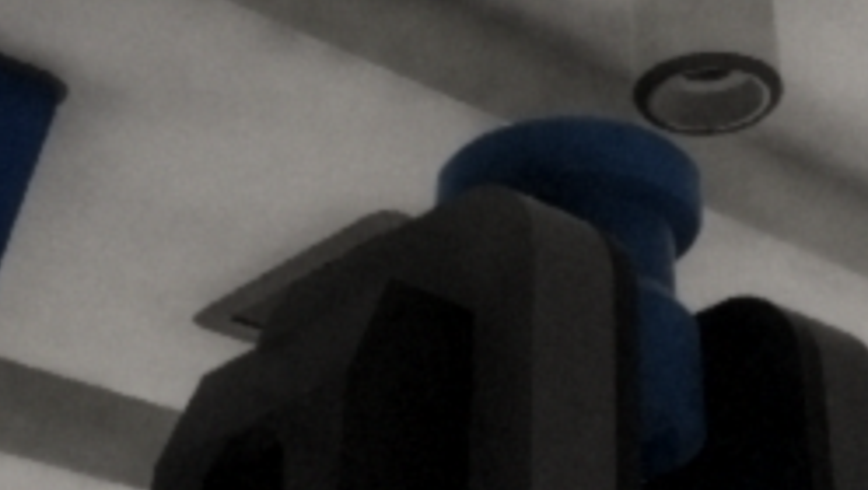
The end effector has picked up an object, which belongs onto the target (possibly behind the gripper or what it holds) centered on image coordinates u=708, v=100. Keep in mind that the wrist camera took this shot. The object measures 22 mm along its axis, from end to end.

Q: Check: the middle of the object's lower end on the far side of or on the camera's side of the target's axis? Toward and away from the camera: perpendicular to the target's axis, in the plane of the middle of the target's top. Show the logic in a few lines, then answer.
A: Leading end at (568, 177), target at (708, 100)
Gap along the axis ≈ 3.7 mm
Pushed straight on, it lands at (567, 117)
Its miss has a component of 9.7 px away from the camera
Scale that way ≈ 9.11 px/mm
Offset = 9.7 / 9.11 = 1.1 mm
So: far side
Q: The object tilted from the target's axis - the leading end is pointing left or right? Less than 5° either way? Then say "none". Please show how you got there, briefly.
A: Leading end at (568, 177)
10 mm back along its center line: (571, 351)
If it were straight, that would be at (572, 351)
The difference has a component of 1.7 px left
At about 19.35 px/mm, that's 1.7 / 19.35 = 0.1 mm
Its back end leans asin(0.1 / 10) = 1° that way, so its leading end points right
So: none
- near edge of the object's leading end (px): (561, 110)
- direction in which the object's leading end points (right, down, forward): [-0.04, -0.77, 0.64]
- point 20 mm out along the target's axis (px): (734, 454)
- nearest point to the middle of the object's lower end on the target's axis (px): (712, 160)
